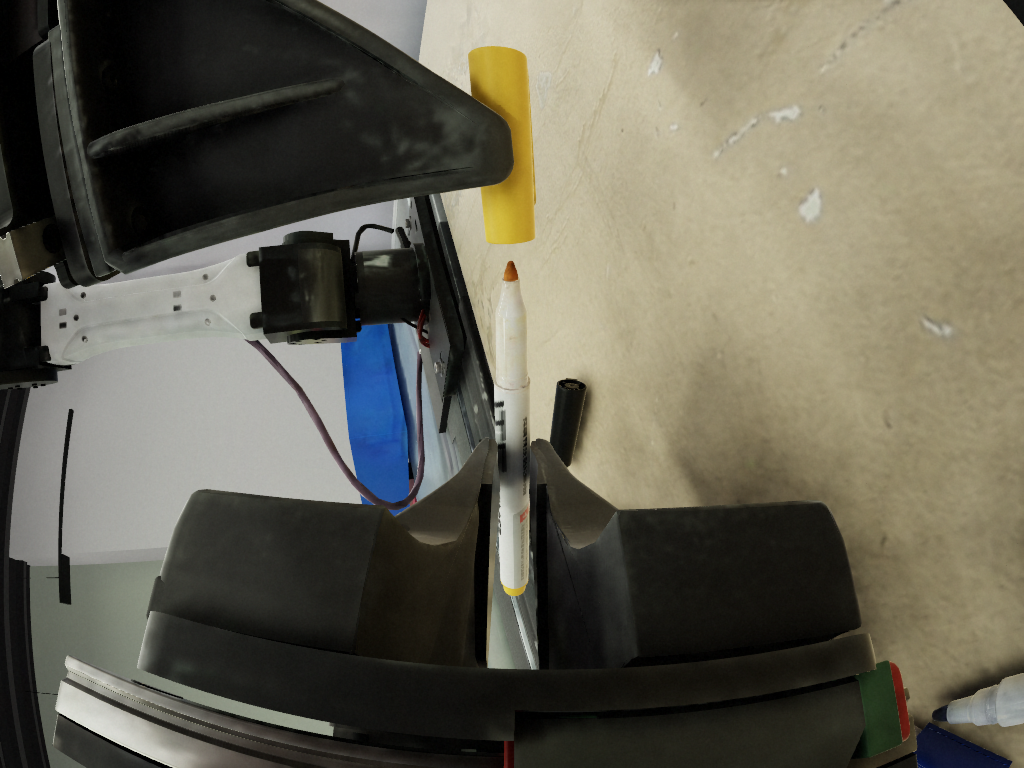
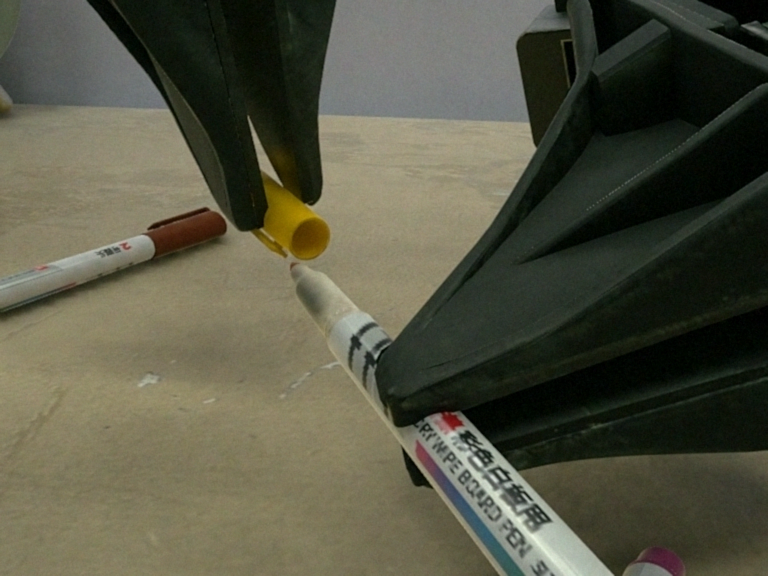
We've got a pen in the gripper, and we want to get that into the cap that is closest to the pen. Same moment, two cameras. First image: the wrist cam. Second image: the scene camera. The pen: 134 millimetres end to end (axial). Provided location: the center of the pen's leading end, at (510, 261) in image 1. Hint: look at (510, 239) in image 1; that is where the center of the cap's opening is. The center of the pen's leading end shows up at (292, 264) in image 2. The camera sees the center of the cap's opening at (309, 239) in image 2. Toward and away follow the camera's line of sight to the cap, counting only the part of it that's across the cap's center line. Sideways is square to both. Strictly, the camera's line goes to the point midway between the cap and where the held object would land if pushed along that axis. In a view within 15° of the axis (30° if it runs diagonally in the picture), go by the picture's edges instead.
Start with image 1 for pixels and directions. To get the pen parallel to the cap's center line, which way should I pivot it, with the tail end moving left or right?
Right
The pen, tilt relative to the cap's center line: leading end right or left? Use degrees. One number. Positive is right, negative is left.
3
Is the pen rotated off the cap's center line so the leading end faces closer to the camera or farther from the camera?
Closer
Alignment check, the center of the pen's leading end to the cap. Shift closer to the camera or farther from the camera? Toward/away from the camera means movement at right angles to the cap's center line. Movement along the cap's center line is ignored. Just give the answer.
Closer
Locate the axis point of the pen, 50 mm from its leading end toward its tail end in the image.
(512, 427)
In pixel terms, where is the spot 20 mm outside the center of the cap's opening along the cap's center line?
(517, 323)
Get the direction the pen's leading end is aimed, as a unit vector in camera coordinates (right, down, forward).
[-0.01, -0.83, -0.55]
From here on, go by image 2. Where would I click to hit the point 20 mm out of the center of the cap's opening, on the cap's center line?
(351, 274)
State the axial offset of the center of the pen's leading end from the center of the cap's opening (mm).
7 mm
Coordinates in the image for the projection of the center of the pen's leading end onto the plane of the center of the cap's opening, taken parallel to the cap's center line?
(279, 252)
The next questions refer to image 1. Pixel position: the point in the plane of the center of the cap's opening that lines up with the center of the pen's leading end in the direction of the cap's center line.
(508, 232)
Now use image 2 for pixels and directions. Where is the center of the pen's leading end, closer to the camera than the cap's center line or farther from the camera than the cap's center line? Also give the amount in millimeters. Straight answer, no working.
Closer, 4 mm
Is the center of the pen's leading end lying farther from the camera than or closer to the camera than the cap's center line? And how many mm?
Closer, 4 mm
